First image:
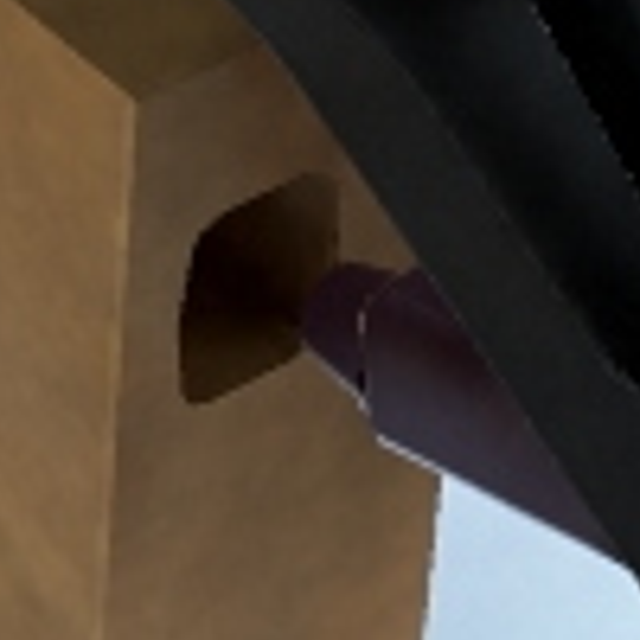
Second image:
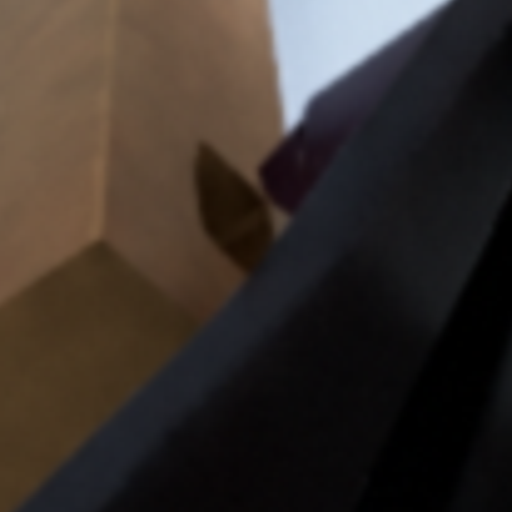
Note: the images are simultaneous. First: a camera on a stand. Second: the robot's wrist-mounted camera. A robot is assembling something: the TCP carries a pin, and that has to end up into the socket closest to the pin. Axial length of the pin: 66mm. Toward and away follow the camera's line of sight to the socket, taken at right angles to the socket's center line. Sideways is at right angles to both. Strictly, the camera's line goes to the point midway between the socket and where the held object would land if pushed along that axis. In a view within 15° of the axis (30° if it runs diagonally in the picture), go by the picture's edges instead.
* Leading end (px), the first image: (335, 306)
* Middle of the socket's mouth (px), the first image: (258, 287)
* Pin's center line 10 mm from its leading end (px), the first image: (486, 382)
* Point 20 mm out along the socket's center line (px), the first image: (524, 510)
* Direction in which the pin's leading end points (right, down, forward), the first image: [-0.70, -0.36, 0.61]
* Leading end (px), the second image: (283, 190)
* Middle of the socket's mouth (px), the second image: (238, 216)
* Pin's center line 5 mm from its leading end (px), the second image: (333, 155)
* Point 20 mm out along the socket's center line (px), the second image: (450, 74)
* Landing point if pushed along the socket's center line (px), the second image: (232, 224)
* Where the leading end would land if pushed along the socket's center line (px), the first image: (273, 255)
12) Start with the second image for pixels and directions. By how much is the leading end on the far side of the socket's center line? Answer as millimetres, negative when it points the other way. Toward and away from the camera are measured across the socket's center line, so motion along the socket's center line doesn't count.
-1.9
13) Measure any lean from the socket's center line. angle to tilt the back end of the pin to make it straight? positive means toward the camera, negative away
-11°
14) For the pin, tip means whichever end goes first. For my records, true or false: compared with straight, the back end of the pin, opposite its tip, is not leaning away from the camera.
True
